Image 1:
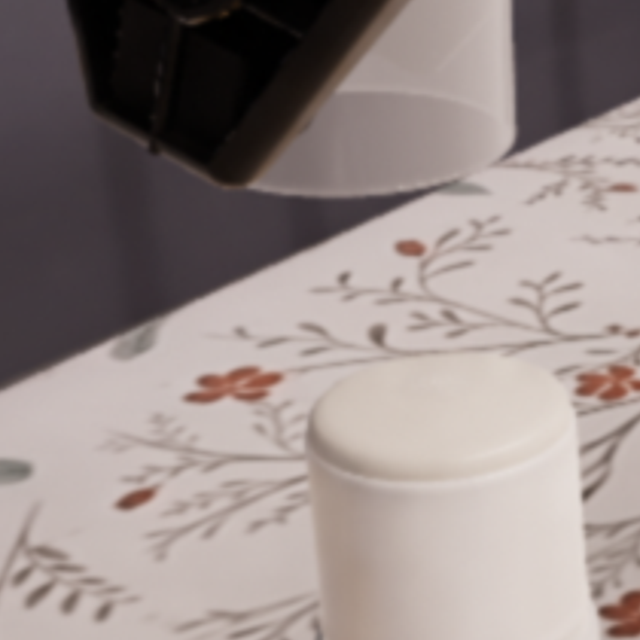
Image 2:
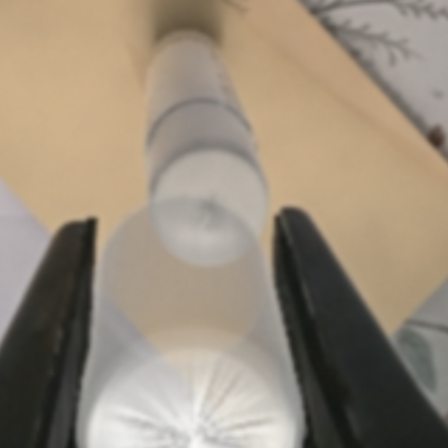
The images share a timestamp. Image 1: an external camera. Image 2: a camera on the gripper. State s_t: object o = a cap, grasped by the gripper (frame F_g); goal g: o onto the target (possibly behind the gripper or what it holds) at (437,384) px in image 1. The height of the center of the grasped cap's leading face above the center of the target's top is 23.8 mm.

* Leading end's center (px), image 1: (353, 139)
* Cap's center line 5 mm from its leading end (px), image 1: (350, 80)
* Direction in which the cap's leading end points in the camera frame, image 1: [-0.01, 0.94, 0.35]
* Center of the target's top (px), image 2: (210, 211)
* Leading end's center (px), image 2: (182, 280)
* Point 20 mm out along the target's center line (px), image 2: (222, 277)
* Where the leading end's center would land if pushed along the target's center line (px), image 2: (177, 200)
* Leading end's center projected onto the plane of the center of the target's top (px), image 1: (378, 409)

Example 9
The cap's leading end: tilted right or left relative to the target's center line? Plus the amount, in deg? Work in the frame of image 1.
Left, 3°

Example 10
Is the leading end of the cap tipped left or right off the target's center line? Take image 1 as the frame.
Left

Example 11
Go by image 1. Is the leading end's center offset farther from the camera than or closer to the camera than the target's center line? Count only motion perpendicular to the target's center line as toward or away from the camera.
Closer

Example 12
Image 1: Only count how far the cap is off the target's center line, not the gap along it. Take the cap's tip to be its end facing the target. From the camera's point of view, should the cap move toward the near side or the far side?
Toward the far side.

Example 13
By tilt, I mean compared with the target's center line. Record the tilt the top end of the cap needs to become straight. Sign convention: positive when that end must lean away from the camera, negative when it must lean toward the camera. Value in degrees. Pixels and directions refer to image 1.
2°

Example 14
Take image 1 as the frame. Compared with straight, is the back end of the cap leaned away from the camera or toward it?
Toward the camera
